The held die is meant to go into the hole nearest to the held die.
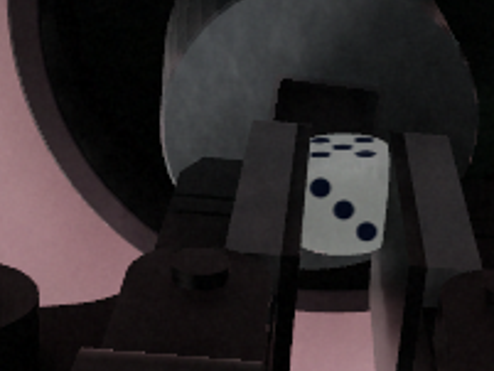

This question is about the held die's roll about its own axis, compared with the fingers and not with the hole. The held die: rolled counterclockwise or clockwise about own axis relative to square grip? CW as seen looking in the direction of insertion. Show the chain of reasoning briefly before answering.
Across its leading end, its midline runs from (295, 178) to (388, 177)
Square in the fingers, that would run from (295, 173) to (388, 181)
So it's rolled about 6° counterclockwise
=> counterclockwise
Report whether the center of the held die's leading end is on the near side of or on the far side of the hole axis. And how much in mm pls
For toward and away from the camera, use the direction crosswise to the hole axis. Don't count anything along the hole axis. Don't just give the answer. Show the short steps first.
Leading end at (342, 177), hole at (322, 131)
Gap along the axis ≈ 2.4 mm
Pushed straight in, it lands at (340, 169)
Its miss has a component of 40.9 px to the far side
Scale that way ≈ 7.74 px/mm
Offset = 40.9 / 7.74 = 5.3 mm
=> far side, 5.3 mm
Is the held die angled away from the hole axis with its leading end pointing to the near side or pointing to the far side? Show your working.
Leading end at (342, 177)
10 mm back along its center line: (343, 207)
If it were straight, that would be at (351, 215)
The difference has a component of 9.9 px to the near side
At about 8.07 px/mm, that's 9.9 / 8.07 = 1.2 mm
Its tail end leans asin(1.2 / 10) = 7° that way, so its leading end points to the far side
=> far side
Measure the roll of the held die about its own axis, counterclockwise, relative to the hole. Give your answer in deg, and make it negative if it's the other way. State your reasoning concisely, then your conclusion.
Across its leading end, its midline runs from (295, 178) to (388, 177)
Matched to the hole, that would run from (296, 170) to (388, 185)
So it's rolled about 11° counterclockwise
=> +11
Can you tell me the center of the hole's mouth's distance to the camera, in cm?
15.2 cm
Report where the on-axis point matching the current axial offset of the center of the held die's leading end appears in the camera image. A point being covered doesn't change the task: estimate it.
(323, 139)
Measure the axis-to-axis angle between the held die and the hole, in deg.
8°
